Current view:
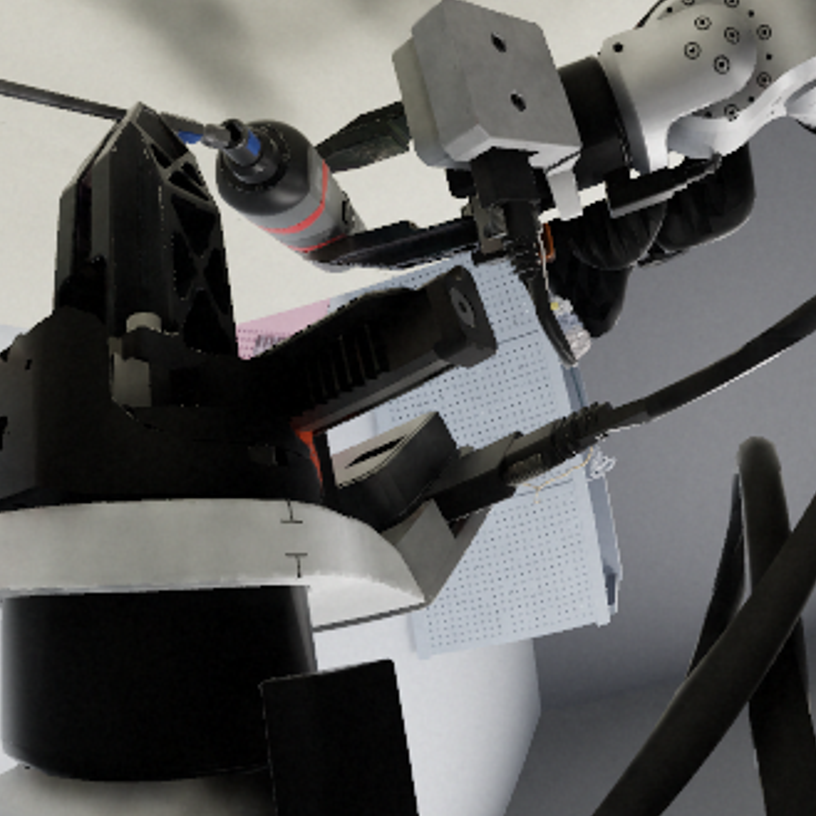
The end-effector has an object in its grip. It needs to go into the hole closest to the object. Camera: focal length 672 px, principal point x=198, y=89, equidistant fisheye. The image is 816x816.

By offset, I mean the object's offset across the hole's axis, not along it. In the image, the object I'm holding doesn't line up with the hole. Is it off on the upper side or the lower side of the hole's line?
lower

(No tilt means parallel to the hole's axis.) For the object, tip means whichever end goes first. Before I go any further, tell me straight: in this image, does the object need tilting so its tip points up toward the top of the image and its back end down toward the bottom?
No

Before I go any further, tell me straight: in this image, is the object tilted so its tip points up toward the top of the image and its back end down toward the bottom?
Yes

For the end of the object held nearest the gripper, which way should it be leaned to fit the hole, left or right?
right

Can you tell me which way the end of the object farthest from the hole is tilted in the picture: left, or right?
Left
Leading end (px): x=223, y=138
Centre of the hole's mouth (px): x=230, y=133
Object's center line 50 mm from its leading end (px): x=90, y=108
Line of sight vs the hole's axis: 28°
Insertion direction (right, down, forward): [0.37, 0.40, 0.84]
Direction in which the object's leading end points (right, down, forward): [0.66, 0.20, 0.72]
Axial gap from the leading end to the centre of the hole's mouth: 3 mm
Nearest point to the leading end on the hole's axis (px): x=226, y=130
